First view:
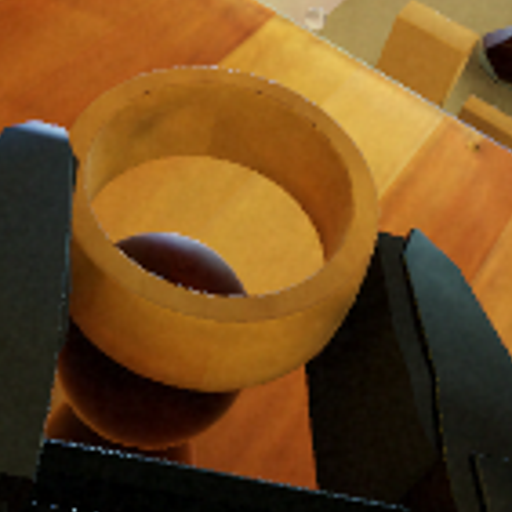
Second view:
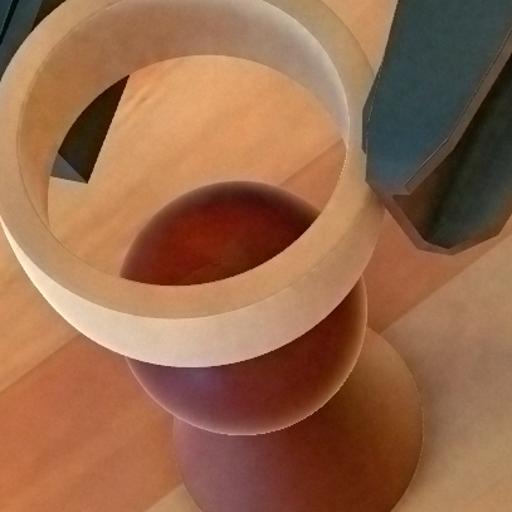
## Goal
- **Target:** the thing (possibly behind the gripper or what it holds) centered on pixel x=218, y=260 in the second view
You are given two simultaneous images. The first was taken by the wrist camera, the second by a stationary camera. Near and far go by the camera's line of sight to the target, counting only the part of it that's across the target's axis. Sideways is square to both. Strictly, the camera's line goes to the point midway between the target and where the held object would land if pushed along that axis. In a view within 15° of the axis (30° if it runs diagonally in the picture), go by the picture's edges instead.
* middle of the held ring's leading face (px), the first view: [202, 252]
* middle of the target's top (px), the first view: [175, 272]
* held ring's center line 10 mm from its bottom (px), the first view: [214, 205]
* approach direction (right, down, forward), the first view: [-0.22, 0.75, 0.62]
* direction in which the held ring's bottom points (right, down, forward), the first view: [-0.16, 0.74, 0.66]
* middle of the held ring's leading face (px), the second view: [199, 191]
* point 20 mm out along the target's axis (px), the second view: [186, 191]
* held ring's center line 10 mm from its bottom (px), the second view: [188, 152]
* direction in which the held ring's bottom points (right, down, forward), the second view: [0.11, 0.39, 0.92]
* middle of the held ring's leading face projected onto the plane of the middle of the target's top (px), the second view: [214, 226]
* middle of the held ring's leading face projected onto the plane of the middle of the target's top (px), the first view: [187, 296]

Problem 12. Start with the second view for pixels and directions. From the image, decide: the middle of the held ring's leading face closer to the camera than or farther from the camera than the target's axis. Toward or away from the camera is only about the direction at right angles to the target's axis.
farther

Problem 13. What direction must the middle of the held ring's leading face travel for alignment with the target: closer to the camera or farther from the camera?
closer

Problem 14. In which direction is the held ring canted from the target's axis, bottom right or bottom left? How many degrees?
4 degrees left

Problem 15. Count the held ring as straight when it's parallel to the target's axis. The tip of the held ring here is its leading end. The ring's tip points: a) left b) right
a

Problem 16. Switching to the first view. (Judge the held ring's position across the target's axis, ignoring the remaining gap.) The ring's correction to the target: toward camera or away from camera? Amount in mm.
Away from camera, 3 mm.

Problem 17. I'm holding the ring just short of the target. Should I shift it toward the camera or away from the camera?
I should shift it away from the camera.

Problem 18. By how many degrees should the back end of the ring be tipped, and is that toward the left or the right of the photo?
3°, toward the right.

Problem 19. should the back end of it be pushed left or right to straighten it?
right

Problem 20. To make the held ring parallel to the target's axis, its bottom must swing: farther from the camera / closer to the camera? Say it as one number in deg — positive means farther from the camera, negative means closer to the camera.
-3
